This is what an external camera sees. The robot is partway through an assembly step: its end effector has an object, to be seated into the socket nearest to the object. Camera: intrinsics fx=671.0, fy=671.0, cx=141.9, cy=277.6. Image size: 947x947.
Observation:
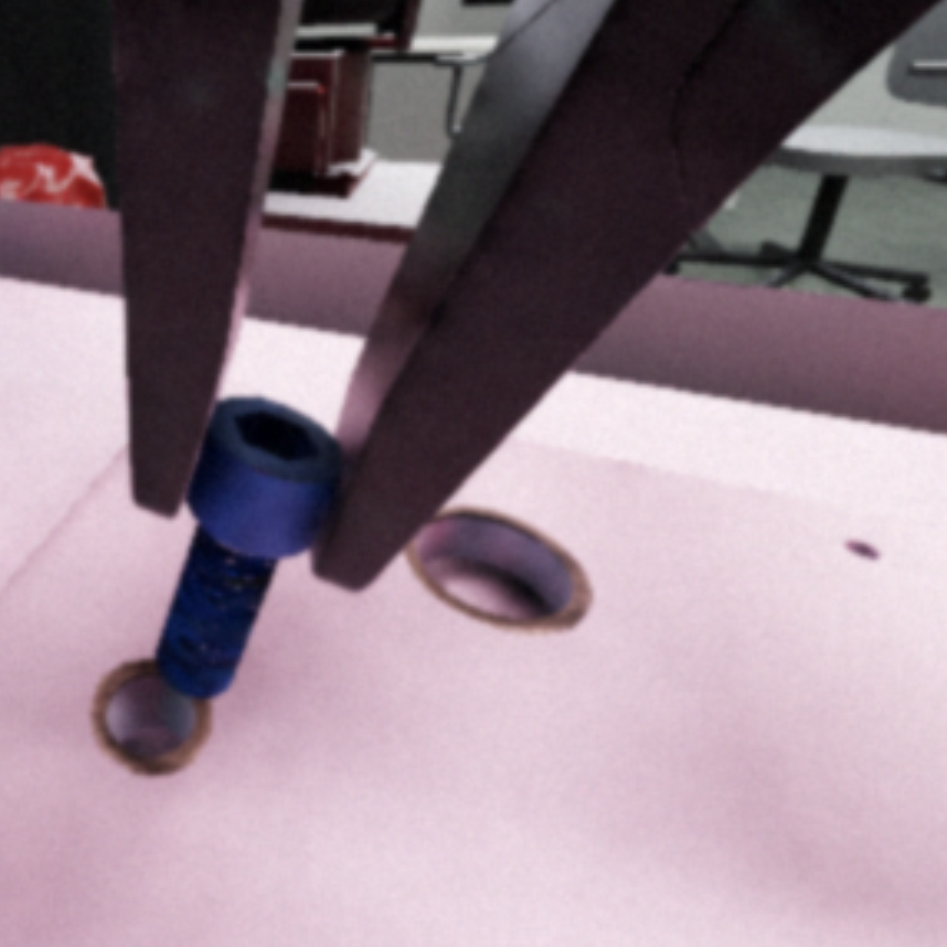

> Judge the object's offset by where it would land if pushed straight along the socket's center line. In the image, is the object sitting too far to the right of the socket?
Yes
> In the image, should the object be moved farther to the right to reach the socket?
No
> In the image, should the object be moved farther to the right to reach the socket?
No
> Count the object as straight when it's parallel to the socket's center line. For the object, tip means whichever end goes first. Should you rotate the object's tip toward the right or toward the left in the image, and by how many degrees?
Toward the right, 15°
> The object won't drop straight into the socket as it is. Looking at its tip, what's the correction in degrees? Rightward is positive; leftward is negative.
+15°
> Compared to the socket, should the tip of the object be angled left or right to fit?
Right.
